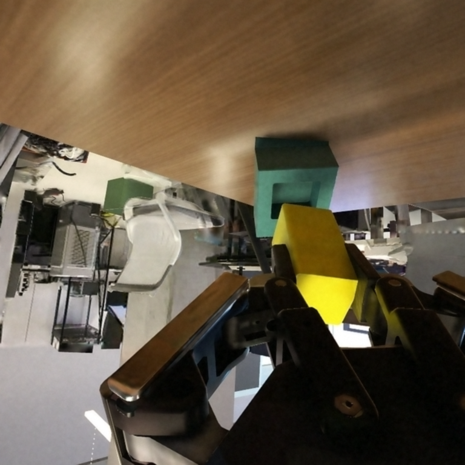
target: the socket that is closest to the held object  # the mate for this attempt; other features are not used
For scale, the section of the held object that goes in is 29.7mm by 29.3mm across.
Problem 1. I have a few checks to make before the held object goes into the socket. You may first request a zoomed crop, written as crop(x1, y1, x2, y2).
crop(180, 120, 450, 390)
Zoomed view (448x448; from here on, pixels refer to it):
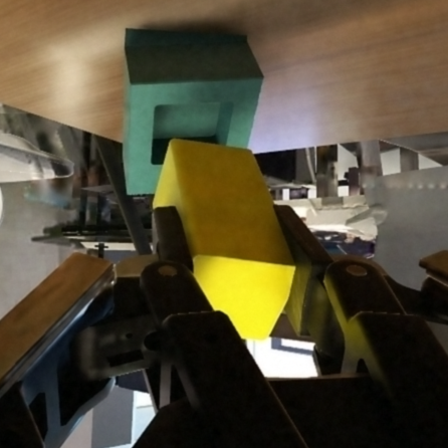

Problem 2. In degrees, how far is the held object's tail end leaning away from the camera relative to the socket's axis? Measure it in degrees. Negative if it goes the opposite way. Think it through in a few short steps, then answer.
Leading end at (200, 178)
50 mm back along its center line: (227, 277)
If it were straight, that would be at (231, 295)
The difference has a component of 16.9 px nearer to the camera
At about 1.96 px/mm, that's 16.9 / 1.96 = 8.6 mm
Its tail end leans asin(8.6 / 50) = 10° that way, so its leading end points further from the camera
Answer: -10

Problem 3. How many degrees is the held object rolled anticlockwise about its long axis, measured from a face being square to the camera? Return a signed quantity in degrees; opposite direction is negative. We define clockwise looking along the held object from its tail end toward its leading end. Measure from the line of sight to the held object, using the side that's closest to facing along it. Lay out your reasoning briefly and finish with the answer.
Across its leading end, its midline runs from (160, 172) to (240, 183)
Square to the camera, that would run from (160, 188) to (241, 167)
So it's rolled about 28° clockwise
Answer: -28

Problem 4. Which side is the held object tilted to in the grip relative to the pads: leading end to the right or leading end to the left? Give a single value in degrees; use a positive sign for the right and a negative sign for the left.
-1

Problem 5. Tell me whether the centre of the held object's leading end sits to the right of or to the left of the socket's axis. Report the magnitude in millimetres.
left, 0.5 mm

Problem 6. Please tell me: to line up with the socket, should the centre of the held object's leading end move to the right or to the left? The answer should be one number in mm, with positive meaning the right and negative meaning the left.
0.5

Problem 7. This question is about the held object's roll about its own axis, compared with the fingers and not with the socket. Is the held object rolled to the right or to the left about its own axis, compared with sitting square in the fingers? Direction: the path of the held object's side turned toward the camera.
right

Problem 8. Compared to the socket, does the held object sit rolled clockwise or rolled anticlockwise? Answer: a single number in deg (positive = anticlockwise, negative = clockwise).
-11

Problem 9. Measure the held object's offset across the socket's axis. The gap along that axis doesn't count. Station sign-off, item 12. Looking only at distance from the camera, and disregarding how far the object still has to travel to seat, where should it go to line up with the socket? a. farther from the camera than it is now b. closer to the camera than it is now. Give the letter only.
a

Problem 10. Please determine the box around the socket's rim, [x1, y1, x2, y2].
[150, 101, 234, 165]

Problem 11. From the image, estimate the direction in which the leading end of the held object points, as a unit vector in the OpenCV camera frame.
[0.02, -0.57, 0.82]

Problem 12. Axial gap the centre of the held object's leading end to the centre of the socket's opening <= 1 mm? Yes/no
no

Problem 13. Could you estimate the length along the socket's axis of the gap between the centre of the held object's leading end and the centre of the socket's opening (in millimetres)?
30.2 mm

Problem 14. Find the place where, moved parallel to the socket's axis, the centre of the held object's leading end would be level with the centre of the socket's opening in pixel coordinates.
(186, 126)

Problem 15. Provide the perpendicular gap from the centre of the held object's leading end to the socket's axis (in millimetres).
5.0 mm
